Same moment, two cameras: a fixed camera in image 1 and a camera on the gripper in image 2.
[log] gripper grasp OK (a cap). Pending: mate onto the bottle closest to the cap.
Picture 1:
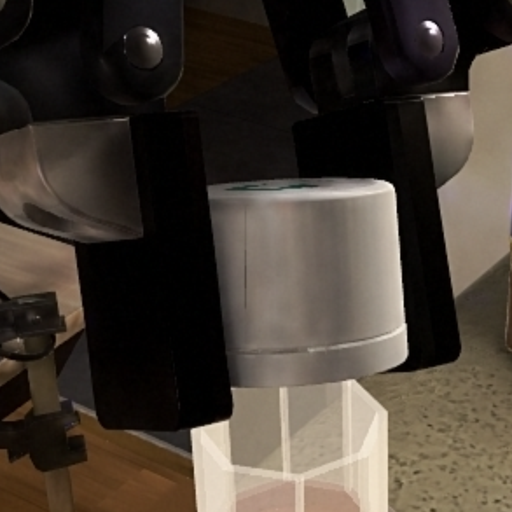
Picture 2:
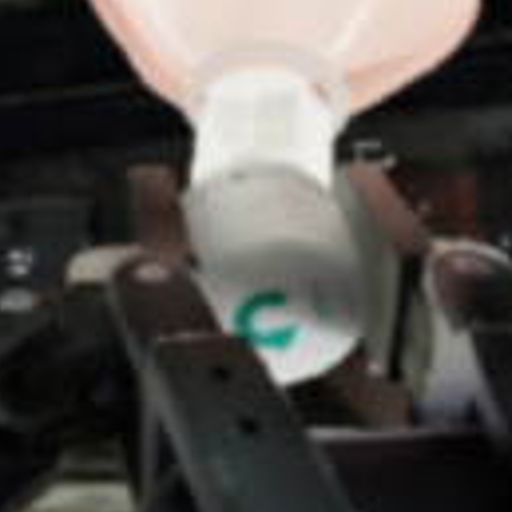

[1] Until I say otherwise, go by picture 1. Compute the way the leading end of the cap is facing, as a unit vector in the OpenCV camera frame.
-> [0.05, 0.99, 0.10]
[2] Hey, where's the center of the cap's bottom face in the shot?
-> (287, 362)
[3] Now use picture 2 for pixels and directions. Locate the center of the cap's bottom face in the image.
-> (253, 233)
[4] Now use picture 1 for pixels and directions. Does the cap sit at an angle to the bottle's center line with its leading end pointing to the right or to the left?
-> right
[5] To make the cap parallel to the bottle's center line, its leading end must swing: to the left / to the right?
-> left
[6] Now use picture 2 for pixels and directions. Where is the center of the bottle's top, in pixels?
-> (257, 192)
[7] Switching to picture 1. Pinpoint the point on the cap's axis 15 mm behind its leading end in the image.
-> (280, 248)
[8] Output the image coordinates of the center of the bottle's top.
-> (289, 420)
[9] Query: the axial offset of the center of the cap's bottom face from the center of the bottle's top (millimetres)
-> 9.4
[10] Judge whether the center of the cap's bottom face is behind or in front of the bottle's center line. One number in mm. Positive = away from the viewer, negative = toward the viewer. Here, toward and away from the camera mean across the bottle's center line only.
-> -0.2
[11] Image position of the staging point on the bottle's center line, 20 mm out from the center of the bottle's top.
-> (286, 291)
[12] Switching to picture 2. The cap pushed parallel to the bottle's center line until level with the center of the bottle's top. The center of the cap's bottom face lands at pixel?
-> (256, 192)
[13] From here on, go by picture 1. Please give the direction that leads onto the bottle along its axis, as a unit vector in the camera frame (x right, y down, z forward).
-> [-0.02, 0.89, 0.46]
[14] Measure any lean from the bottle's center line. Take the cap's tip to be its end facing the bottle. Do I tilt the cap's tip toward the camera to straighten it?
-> No.
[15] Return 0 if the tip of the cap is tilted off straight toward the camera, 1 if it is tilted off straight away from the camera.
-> 0
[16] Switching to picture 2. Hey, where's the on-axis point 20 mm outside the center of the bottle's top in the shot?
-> (251, 282)
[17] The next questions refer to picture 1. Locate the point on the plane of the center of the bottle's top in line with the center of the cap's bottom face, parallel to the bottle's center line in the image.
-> (288, 421)
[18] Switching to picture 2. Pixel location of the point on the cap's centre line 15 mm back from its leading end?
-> (269, 285)
